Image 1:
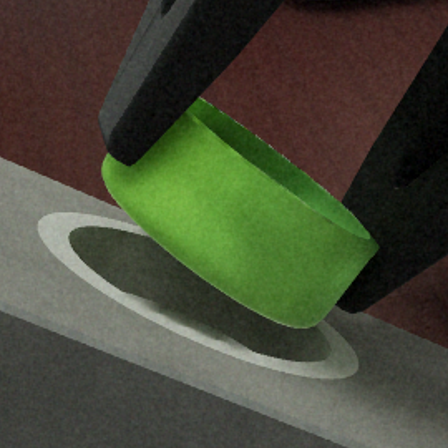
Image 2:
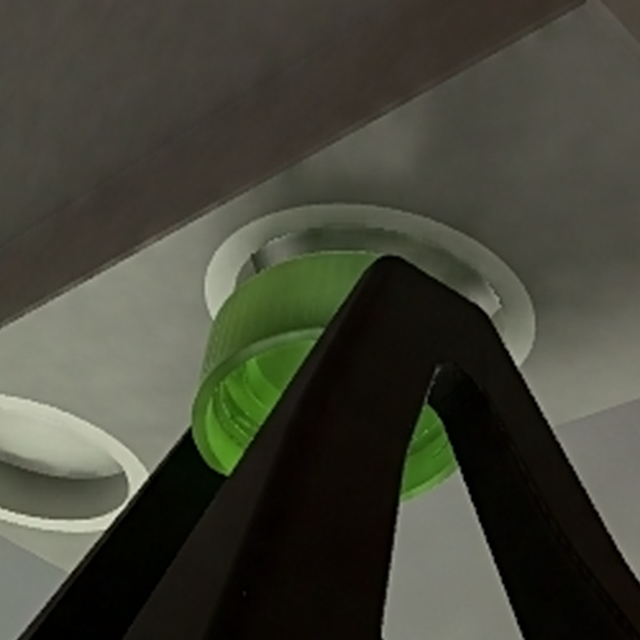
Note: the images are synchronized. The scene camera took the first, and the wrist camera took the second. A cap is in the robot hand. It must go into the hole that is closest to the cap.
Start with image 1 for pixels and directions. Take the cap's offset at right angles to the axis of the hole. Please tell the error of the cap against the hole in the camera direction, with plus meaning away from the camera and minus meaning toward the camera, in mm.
+1.3 mm
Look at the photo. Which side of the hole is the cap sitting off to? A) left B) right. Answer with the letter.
A
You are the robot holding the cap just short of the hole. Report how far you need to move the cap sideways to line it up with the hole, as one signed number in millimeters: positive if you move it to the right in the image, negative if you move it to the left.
+1.8 mm
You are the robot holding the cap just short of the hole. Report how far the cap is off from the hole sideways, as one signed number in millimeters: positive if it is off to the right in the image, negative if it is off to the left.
-1.8 mm
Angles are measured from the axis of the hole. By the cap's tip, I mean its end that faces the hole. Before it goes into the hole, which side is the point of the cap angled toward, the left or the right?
It's angled toward the left.
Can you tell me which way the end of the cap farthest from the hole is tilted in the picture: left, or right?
Right
